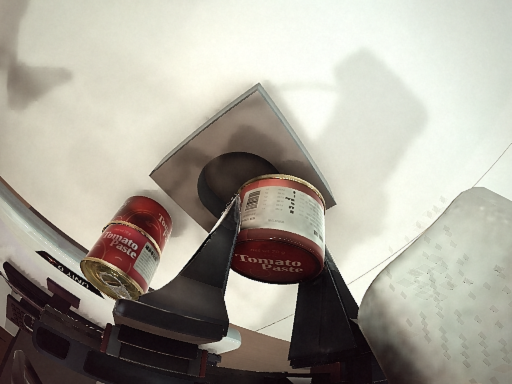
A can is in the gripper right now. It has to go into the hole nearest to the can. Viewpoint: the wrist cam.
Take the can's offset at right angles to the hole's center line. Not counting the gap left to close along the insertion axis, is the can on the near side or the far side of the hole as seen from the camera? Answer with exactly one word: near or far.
far
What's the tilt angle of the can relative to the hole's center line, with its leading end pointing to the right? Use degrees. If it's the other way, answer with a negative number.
8
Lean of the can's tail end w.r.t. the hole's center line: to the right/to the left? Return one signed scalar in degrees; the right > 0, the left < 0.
-8
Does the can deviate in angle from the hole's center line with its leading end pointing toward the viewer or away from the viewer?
Toward
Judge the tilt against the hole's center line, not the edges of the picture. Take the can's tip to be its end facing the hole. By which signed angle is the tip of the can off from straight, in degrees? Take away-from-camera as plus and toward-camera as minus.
-13°
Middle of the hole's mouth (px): (240, 192)
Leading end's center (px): (279, 207)
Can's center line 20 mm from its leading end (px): (275, 235)
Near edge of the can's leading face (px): (282, 173)
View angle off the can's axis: 50 degrees
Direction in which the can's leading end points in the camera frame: [0.17, -0.71, 0.68]
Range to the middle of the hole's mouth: 14.6 cm
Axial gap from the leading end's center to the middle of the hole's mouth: 9.8 mm
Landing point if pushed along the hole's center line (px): (279, 198)
